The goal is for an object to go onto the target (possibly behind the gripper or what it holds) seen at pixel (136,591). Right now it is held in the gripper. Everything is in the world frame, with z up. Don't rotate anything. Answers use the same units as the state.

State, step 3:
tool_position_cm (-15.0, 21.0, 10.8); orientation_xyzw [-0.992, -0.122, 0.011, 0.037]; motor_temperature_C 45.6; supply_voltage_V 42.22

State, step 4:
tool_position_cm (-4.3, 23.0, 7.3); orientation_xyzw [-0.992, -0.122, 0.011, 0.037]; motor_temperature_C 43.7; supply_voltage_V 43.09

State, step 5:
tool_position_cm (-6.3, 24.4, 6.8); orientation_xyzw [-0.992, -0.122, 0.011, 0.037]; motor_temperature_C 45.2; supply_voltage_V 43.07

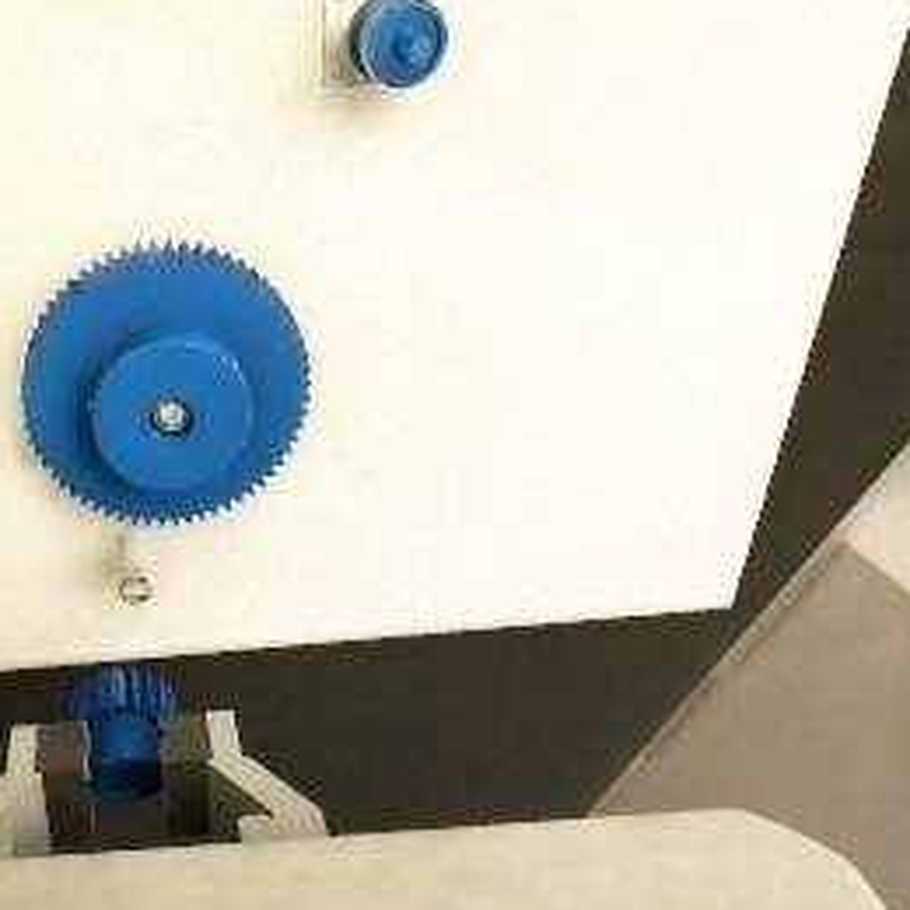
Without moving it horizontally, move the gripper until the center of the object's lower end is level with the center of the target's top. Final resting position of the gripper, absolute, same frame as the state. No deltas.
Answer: (-6.3, 24.4, 4.0)

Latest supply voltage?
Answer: 43.07 V

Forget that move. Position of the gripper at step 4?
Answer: (-4.3, 23.0, 7.3)

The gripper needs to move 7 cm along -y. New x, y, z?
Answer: (-6.3, 17.4, 6.8)
